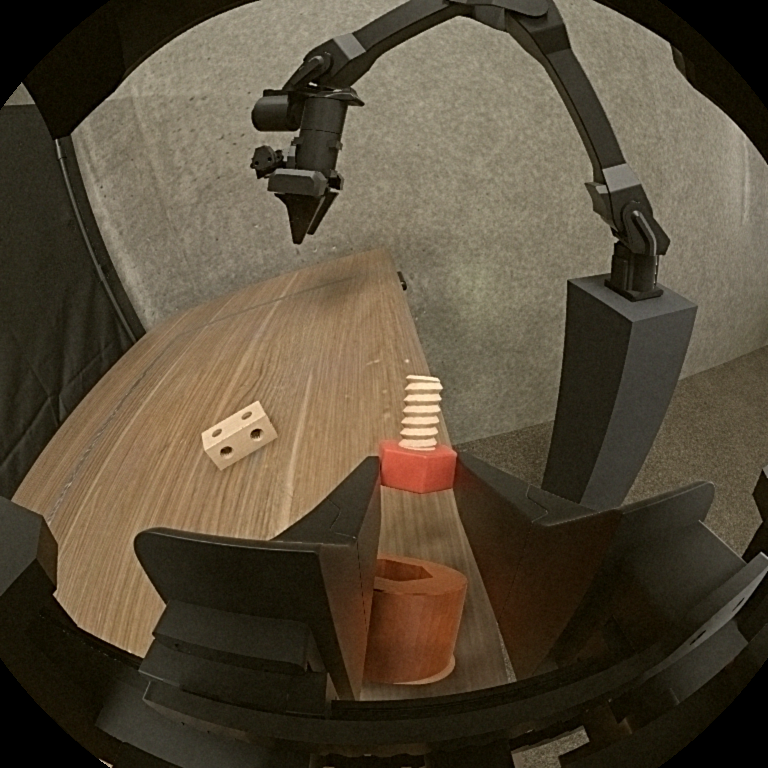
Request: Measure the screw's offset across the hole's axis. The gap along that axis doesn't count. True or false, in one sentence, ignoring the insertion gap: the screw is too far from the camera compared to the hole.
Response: False, it is not too far from the camera.
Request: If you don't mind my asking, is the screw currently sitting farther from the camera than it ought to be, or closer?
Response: closer
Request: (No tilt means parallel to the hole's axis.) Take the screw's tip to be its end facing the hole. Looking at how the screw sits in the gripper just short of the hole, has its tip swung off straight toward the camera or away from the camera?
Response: Its tip has swung 18° away from the camera.
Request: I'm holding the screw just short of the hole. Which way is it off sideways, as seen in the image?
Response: Right.
